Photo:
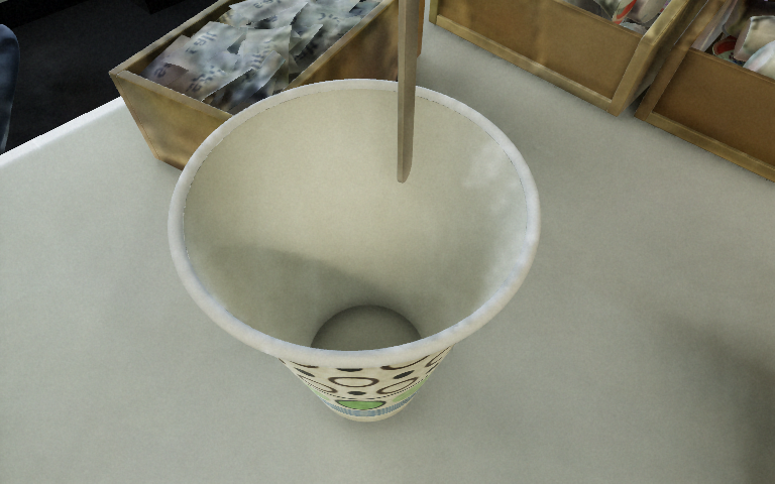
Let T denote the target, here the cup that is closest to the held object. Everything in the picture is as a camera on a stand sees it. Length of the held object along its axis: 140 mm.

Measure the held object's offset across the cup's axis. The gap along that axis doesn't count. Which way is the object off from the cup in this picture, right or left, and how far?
Right, 11.2 mm
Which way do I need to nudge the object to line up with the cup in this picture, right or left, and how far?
Left, 11.2 mm
